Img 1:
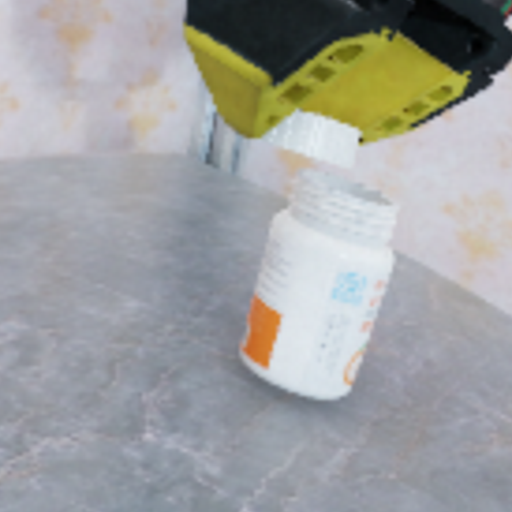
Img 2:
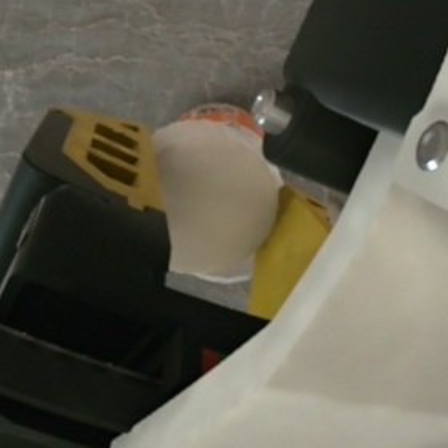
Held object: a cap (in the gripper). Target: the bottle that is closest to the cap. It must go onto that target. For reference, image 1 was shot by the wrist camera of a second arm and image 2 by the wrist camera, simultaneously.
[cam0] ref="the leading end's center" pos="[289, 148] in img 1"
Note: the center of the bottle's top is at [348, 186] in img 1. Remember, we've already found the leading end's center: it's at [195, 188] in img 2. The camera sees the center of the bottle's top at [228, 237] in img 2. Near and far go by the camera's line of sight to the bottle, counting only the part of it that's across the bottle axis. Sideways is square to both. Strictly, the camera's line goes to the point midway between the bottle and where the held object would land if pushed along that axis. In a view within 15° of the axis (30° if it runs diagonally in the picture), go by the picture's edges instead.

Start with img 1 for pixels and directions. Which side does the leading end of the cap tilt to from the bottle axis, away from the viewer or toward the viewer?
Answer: toward

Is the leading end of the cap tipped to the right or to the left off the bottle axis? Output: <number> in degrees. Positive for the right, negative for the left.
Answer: -1

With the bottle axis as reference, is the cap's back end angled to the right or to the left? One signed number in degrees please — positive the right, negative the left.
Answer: +1

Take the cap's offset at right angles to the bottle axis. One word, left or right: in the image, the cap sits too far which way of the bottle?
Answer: left

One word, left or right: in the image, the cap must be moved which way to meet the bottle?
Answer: right
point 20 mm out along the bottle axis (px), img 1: [362, 136]
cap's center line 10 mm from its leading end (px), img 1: [296, 122]
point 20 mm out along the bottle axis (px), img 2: [232, 270]
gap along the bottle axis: 8.6 mm
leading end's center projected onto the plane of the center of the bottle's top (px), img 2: [194, 176]
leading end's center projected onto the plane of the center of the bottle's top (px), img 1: [284, 170]

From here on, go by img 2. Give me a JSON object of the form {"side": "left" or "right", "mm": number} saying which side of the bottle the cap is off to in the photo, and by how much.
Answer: {"side": "left", "mm": 8.8}

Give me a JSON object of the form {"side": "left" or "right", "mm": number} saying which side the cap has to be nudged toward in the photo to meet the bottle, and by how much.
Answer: {"side": "right", "mm": 8.8}
